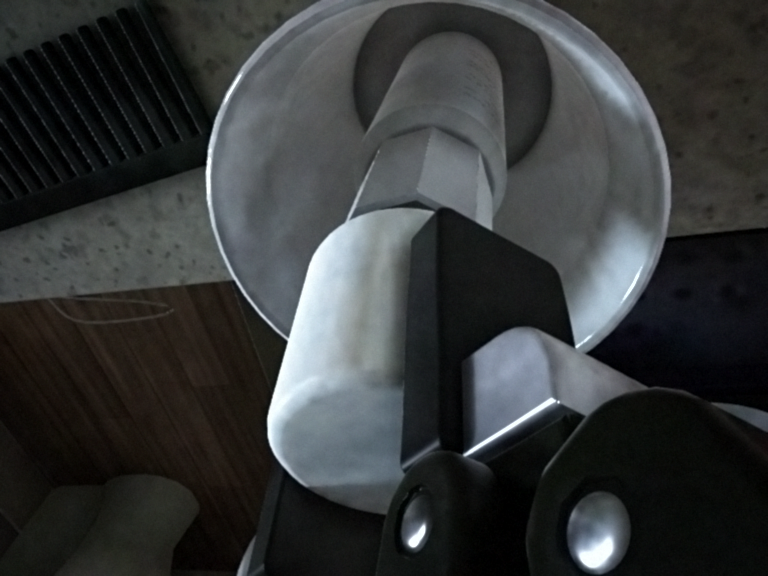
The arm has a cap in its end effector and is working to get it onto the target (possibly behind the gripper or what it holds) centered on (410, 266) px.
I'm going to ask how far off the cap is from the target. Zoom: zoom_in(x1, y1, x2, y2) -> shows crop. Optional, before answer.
zoom_in(210, 60, 660, 510)
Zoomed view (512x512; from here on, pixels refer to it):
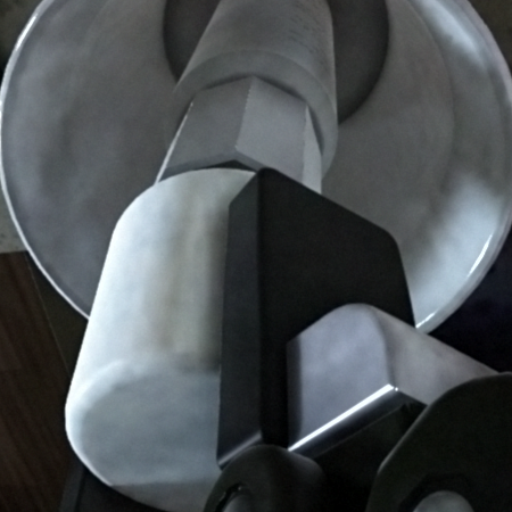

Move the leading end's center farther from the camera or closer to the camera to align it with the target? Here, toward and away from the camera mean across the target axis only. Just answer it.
closer

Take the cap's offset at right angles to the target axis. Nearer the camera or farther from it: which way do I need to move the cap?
Nearer the camera.

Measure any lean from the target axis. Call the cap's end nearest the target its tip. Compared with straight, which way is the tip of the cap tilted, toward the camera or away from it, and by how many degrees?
Toward the camera, 7°

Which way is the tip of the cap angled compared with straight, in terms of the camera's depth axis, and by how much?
Toward the camera, 7°
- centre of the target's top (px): [228, 234]
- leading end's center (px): [225, 256]
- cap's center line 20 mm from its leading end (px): [214, 359]
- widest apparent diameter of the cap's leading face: 224 px
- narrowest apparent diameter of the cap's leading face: 167 px
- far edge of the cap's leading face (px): [208, 329]
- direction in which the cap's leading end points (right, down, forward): [0.10, -0.67, 0.74]
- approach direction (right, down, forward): [0.15, -0.56, 0.81]
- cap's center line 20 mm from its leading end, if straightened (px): [207, 344]
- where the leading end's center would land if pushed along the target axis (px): [229, 238]
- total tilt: 8°
